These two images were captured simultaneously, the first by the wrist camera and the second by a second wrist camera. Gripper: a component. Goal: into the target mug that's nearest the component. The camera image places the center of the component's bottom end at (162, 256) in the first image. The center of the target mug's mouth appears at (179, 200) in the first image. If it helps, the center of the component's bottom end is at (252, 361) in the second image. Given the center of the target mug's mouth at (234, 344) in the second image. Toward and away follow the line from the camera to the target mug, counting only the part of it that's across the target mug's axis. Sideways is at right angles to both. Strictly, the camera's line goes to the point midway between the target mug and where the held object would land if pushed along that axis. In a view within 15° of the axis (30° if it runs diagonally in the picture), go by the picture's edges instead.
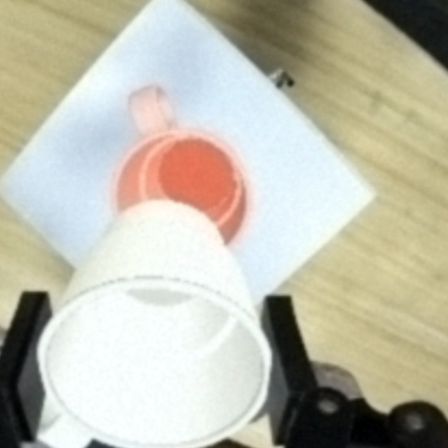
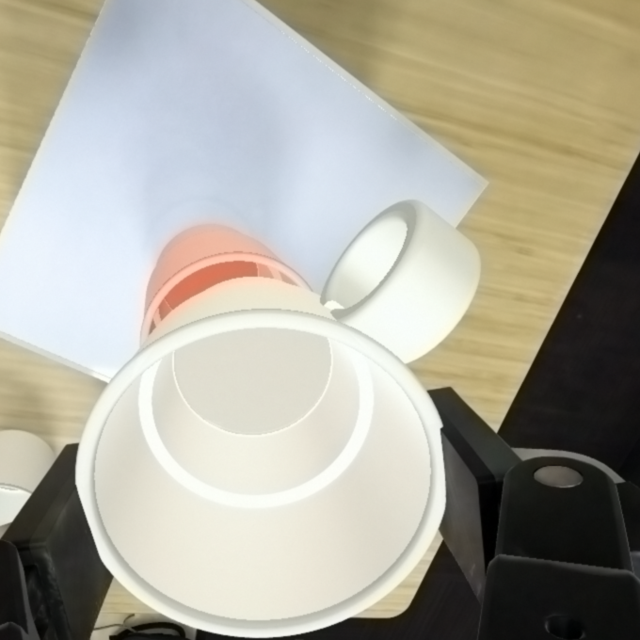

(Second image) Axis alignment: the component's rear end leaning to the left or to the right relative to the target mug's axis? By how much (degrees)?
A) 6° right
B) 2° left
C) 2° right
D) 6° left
D
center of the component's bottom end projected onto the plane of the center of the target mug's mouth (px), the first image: (177, 228)
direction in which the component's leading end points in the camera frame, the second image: [-0.02, -0.36, 0.93]
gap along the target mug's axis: 37.1 mm
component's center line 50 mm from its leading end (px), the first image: (156, 342)

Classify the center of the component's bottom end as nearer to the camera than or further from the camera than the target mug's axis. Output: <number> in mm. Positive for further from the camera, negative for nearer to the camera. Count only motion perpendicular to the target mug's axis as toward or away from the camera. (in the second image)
-12.5

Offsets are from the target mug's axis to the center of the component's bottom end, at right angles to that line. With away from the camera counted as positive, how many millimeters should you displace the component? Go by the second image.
12.5 mm
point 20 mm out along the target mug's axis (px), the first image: (172, 211)
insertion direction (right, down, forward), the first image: [0.12, -0.26, 0.96]
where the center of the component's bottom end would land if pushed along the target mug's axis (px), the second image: (230, 308)

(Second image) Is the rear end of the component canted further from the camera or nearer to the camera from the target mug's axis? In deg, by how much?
nearer, 11°

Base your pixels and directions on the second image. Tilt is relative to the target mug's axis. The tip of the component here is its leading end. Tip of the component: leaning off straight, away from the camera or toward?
Away
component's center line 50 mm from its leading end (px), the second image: (259, 448)

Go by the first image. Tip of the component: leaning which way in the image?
Left

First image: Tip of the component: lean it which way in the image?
Right
